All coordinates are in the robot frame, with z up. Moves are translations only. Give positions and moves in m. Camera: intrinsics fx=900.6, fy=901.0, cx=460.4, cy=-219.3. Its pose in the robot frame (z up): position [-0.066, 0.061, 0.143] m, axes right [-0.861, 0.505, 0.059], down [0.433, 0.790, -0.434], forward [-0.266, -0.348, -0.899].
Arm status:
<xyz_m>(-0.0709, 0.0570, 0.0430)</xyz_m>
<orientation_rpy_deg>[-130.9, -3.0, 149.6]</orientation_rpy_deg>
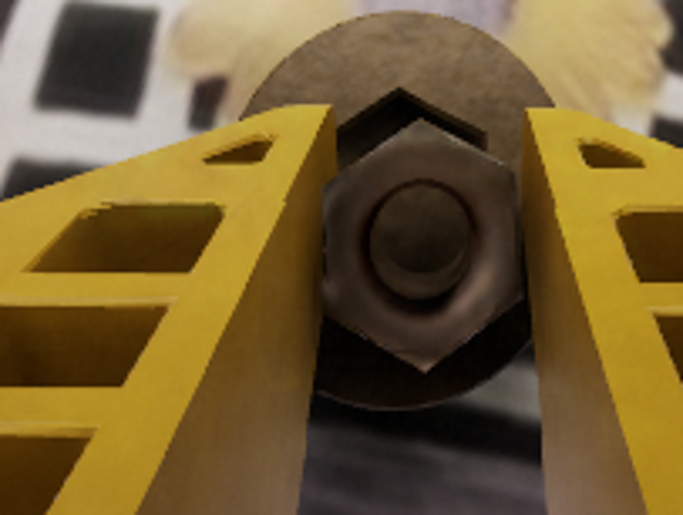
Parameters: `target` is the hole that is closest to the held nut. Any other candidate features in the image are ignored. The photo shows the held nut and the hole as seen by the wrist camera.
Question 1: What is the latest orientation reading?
[-130.9, -3.0, 149.6]
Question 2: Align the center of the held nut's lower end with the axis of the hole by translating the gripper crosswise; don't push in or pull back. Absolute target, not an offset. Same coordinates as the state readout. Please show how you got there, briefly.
Now at (-0.0709, 0.0570, 0.0430)
Move by (0.0007, -0.0038, 0.0000)
x: -0.0709 + 0.0007 = -0.0702
y: 0.0570 - 0.0038 = 0.0532
z: 0.0430 + 0.0000 = 0.0430
Answer: (-0.0702, 0.0532, 0.0430)
